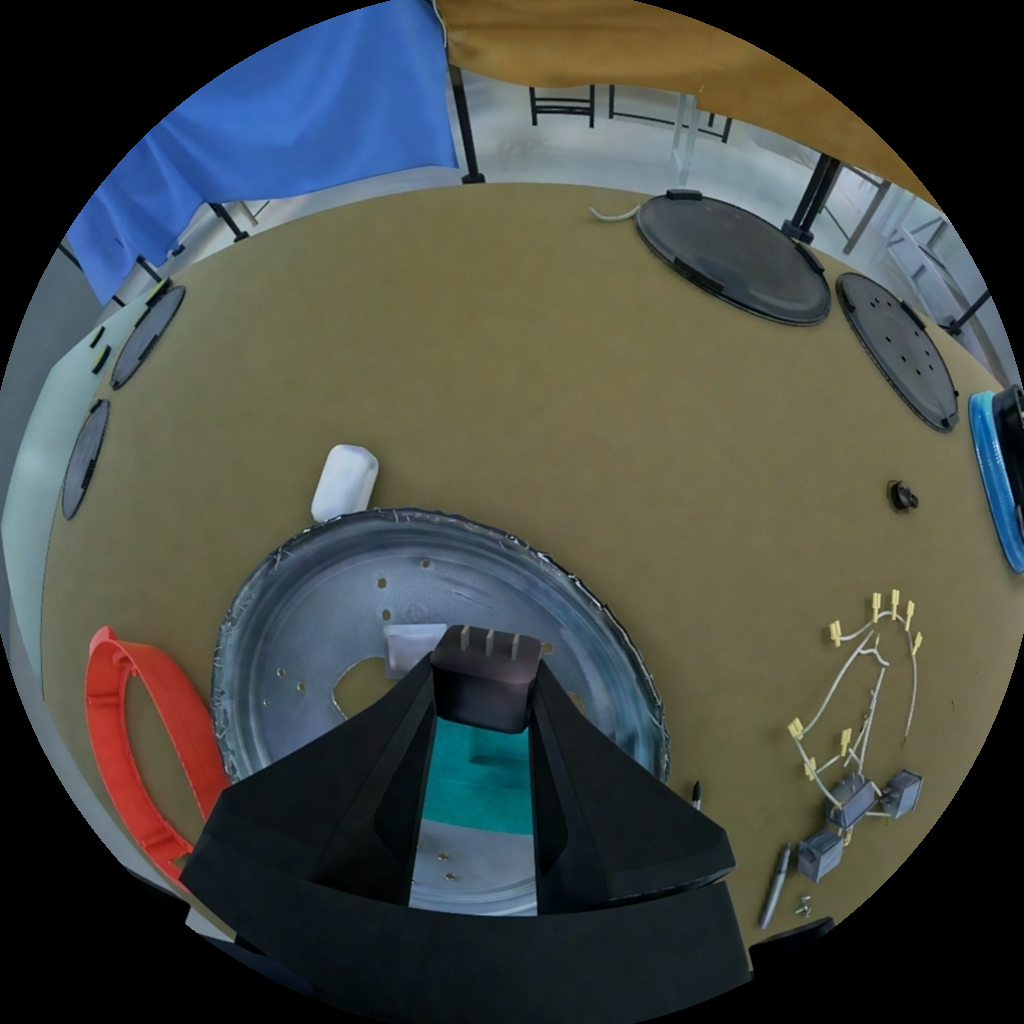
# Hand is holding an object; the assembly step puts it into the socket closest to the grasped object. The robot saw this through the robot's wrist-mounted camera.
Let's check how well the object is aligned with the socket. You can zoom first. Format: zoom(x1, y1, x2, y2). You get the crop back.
zoom(320, 510, 640, 830)
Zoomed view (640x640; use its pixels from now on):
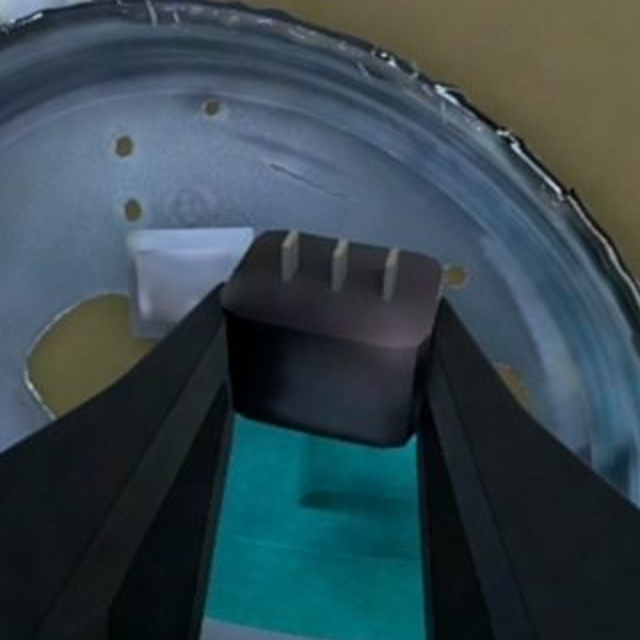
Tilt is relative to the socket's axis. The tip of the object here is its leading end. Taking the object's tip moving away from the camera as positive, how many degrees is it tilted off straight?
13.3°
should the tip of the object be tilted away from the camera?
no
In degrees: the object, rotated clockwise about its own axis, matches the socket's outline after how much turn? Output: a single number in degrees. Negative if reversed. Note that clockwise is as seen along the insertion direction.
-4.3
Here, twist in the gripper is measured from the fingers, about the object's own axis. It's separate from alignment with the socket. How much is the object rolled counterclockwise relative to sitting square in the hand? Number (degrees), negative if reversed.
-11.4
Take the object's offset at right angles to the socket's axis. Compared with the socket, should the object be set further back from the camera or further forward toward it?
Further back
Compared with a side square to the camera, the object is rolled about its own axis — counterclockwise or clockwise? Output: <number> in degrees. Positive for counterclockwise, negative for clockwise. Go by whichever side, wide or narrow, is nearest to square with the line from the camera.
-13.1
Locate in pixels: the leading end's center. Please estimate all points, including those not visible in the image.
(331, 386)
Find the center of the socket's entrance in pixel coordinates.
(372, 474)
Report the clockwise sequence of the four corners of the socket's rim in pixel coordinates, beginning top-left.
(303, 429), (456, 445), (453, 523), (276, 502)
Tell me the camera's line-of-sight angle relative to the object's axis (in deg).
42.6
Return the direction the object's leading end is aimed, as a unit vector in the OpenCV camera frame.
[-0.06, 0.95, 0.29]
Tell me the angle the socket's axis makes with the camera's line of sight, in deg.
49.0
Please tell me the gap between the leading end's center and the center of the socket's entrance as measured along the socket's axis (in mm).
27.5
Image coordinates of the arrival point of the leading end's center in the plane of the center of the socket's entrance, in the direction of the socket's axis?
(328, 510)
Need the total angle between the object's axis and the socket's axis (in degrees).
13.3
